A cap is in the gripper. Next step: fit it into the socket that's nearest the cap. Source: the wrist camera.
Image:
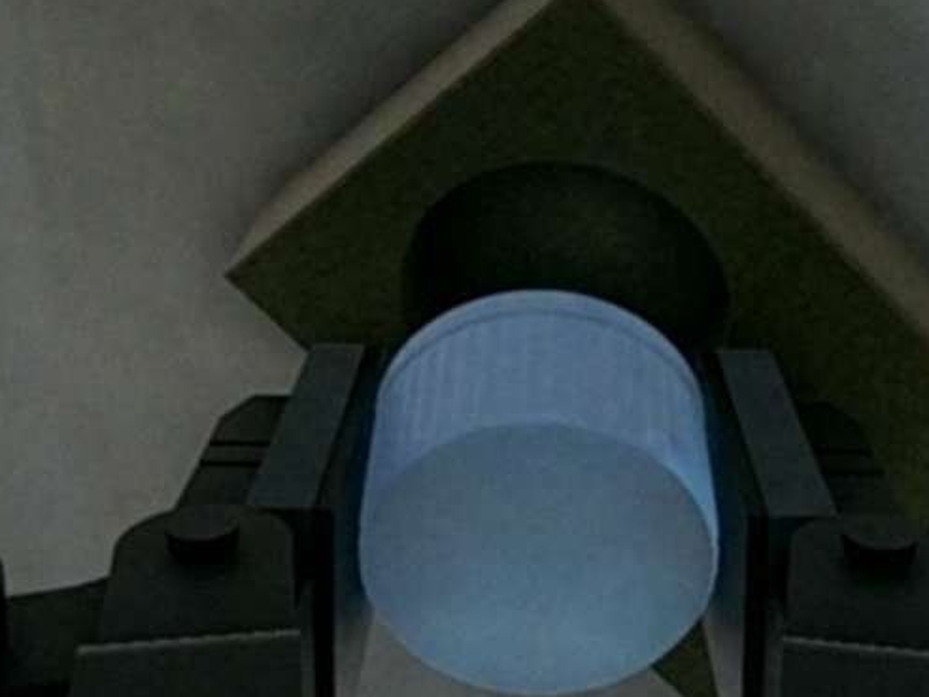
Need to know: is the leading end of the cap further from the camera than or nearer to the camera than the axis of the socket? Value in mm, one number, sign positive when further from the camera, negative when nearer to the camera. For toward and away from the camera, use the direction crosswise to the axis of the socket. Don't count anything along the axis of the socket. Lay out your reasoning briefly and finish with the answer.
Leading end at [539, 428], socket at [562, 307]
Gap along the axis ≈ 12.1 mm
Pushed straight in, it lands at [557, 351]
Its miss has a component of 43.5 px further from the camera
Scale that way ≈ 8.38 px/mm
Offset = 43.5 / 8.38 = 5.2 mm
=> +5.2
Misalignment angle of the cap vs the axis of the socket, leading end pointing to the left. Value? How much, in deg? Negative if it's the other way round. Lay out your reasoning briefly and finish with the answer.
Leading end at [539, 428]
10 mm back along its center line: [538, 502]
If it were straight, that would be at [521, 501]
The difference has a component of 16.3 px to the right
At about 11.55 px/mm, that's 16.3 / 11.55 = 1.4 mm
Its tail end leans asin(1.4 / 10) = 8° that way, so its leading end points to the left
=> +8
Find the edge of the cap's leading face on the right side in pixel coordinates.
[700, 455]
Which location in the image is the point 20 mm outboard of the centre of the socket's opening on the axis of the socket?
[530, 437]
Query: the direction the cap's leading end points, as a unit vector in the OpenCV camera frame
[0.01, -0.41, 0.91]
